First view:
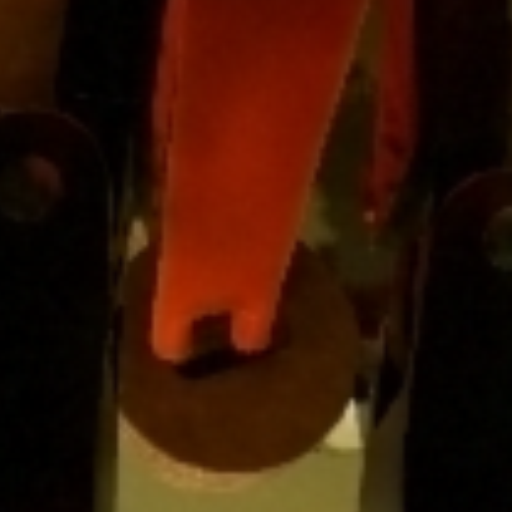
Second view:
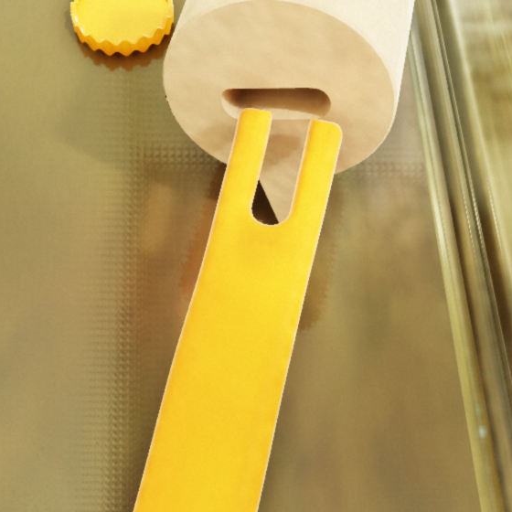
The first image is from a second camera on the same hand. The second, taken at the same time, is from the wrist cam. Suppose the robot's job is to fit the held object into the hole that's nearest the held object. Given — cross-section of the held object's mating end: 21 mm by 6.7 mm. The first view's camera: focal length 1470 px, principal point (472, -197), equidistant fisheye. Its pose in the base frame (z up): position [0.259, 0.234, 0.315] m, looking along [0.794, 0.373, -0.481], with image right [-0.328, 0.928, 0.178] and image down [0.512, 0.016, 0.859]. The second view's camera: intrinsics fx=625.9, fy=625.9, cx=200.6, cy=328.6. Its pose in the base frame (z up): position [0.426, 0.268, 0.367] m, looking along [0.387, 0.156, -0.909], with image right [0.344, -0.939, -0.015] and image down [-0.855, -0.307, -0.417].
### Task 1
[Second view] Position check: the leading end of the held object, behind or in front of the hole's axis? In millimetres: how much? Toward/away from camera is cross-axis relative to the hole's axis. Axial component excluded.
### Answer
0.0 mm

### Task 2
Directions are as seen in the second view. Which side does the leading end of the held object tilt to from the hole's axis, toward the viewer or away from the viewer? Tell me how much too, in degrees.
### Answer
Toward, 7 degrees

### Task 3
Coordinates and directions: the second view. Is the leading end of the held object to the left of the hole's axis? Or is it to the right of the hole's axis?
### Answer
Right

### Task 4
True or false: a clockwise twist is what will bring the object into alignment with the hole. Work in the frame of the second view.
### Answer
False
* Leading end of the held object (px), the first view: (209, 341)
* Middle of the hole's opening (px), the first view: (231, 344)
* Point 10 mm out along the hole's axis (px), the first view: (235, 334)
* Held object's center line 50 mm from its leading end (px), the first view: (226, 241)
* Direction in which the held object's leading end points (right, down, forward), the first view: [-0.21, 0.62, 0.76]
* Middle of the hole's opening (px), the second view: (274, 104)
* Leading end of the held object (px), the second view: (291, 119)
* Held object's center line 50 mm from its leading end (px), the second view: (235, 353)
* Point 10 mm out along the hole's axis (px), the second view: (264, 141)
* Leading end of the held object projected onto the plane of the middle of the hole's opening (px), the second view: (294, 109)
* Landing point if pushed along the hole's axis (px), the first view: (208, 344)
